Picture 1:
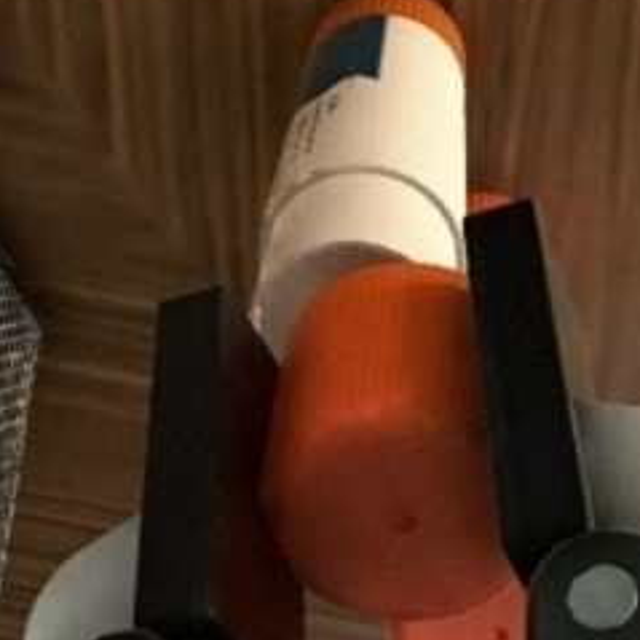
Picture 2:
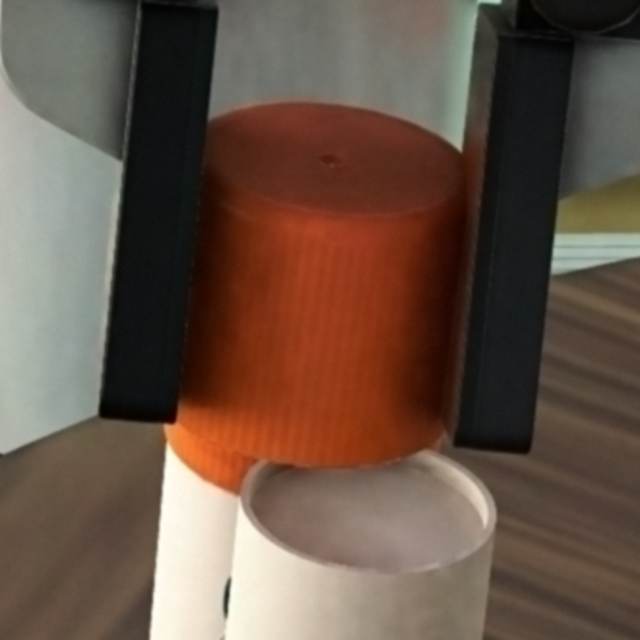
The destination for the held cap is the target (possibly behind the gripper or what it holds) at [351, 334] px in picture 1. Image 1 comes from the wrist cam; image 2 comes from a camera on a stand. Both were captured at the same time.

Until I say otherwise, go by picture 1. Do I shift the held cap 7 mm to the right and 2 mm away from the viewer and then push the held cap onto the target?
Not yet. That move goes the wrong way. Swing the held cap's rear end 4° toward the viewer, pivoting on its leading end. Shift the held cap 7 mm to the left and 2 mm away from the viewer. Then push it straight on.
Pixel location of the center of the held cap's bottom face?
(410, 370)
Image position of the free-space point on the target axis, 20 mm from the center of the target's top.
(339, 432)
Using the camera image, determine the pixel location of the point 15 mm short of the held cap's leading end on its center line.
(405, 459)
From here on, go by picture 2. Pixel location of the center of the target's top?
(368, 502)
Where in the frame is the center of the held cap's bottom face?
(300, 399)
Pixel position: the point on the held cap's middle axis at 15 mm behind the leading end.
(320, 252)
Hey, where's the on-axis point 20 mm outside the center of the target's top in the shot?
(388, 316)
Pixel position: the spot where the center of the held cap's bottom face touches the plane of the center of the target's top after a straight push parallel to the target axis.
(290, 492)
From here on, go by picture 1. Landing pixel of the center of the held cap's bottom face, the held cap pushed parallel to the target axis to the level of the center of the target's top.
(412, 323)
